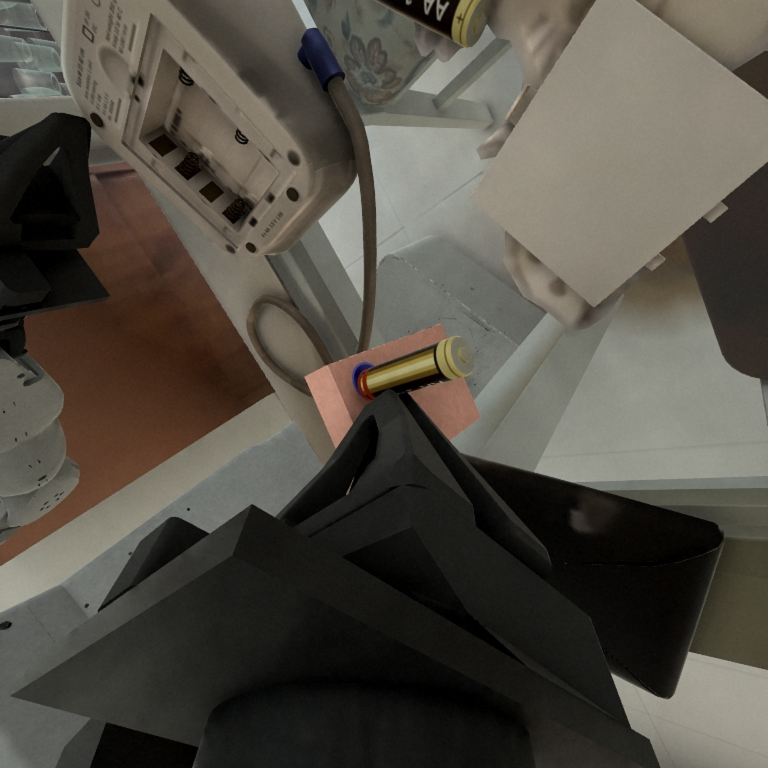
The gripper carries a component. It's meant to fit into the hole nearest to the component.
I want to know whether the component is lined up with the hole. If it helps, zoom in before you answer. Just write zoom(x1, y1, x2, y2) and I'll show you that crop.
zoom(260, 300, 430, 470)
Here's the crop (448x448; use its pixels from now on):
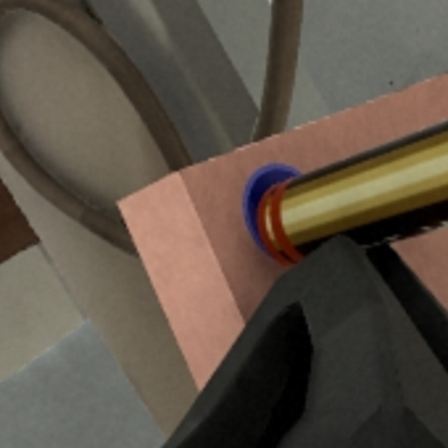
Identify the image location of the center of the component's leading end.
(288, 226)
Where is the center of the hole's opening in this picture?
(285, 213)
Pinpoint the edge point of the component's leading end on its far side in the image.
(317, 214)
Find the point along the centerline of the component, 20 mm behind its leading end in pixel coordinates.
(375, 197)
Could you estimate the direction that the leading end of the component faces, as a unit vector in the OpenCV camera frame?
[-0.67, 0.22, 0.71]
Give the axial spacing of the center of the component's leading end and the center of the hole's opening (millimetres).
3.2
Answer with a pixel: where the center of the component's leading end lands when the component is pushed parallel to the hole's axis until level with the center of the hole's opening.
(276, 231)
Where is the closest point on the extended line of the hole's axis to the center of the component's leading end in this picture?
(297, 208)
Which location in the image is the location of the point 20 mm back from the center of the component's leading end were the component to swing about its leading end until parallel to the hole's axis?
(370, 194)
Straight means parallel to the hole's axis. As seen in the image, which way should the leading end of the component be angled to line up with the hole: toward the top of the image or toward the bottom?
bottom
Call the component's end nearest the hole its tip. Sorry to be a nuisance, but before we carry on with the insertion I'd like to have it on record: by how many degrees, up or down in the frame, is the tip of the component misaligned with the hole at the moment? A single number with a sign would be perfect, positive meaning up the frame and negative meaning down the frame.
+2.2°
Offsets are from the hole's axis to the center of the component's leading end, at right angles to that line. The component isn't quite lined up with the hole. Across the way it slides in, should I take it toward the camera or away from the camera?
away
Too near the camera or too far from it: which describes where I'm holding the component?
Too near the camera.
